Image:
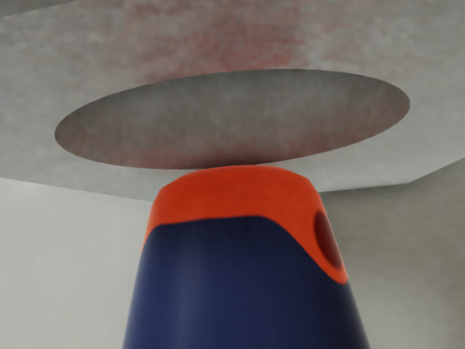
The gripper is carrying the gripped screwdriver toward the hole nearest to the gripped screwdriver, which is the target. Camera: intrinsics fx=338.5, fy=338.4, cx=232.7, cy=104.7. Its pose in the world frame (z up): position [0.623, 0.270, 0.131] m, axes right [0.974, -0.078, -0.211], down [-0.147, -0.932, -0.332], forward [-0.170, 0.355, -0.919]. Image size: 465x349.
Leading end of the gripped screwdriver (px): (233, 174)
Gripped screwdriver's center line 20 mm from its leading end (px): (241, 308)
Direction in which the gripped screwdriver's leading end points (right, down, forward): [-0.06, -0.91, 0.42]
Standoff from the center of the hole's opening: 2.1 mm
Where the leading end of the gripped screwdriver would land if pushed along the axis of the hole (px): (232, 162)
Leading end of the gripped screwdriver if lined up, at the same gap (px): (233, 154)
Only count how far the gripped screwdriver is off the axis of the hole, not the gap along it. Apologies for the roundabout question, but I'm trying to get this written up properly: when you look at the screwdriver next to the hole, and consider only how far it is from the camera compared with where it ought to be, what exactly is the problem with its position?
It's too far from the camera
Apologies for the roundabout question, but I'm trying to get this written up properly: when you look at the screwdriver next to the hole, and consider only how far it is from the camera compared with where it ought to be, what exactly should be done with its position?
Move it closer to the camera
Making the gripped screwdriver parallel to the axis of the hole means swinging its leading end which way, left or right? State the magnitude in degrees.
Left, 1°
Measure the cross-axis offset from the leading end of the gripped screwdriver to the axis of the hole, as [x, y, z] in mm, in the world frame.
[3.3, 0.0, 15.4]
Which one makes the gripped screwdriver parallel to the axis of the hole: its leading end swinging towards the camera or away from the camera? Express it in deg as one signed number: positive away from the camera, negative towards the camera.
-4
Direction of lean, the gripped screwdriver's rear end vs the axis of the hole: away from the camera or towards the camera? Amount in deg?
Towards, 4°
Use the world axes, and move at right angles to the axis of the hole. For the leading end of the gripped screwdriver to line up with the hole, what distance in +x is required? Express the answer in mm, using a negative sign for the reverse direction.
3.3
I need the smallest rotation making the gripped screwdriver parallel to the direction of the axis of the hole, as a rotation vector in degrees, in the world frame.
[4, 0, 0]
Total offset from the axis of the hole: 15.7 mm
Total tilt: 4°
